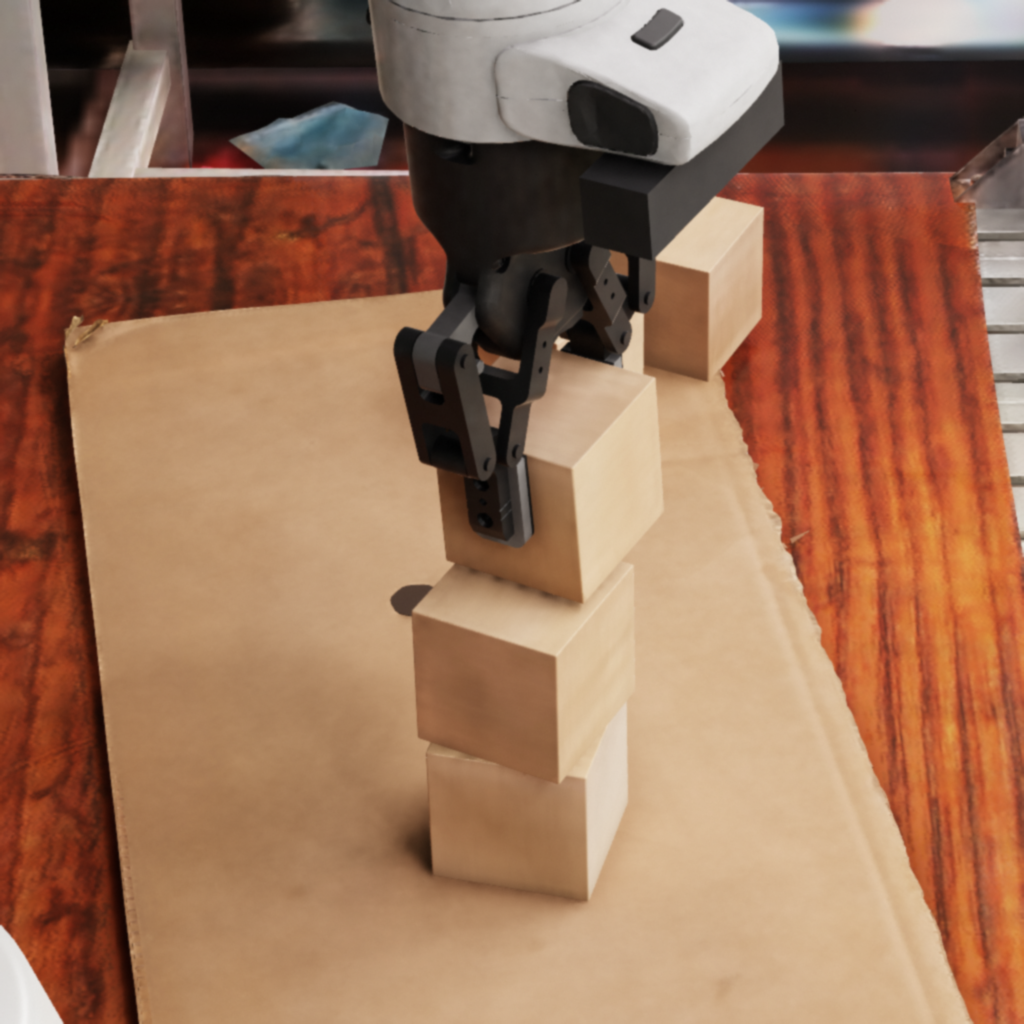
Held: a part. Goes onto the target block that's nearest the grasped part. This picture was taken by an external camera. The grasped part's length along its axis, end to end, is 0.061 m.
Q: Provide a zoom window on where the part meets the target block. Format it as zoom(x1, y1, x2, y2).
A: zoom(310, 220, 860, 770)
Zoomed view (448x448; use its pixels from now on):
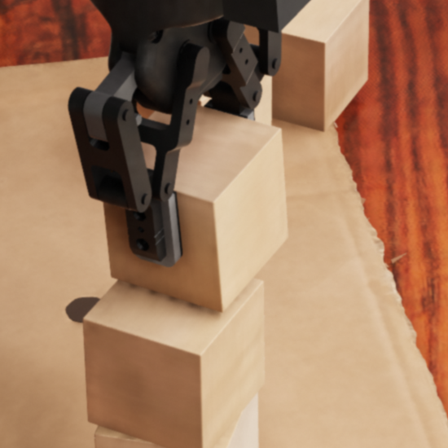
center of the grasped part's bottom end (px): (200, 257)
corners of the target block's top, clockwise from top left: (147, 245), (265, 280), (201, 356), (81, 318)
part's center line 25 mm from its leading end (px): (196, 213)
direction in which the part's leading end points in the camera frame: [0.08, 0.79, 0.61]
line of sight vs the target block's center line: 53 degrees
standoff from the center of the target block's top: 3.8 mm
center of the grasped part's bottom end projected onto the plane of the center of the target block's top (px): (200, 264)
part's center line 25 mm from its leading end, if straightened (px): (199, 212)
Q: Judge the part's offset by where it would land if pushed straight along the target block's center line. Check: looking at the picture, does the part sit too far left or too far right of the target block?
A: Too far right
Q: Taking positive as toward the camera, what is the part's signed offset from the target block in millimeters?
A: -25.3 mm
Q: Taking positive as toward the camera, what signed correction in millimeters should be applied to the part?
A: +25.3 mm
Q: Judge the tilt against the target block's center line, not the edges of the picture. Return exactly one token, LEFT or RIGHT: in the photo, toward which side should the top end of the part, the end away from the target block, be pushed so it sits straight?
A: RIGHT
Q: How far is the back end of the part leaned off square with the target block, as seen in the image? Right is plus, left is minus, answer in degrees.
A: -3°
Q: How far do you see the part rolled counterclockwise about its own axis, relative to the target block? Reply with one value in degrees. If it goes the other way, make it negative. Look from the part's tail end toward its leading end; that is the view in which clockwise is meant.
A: -2
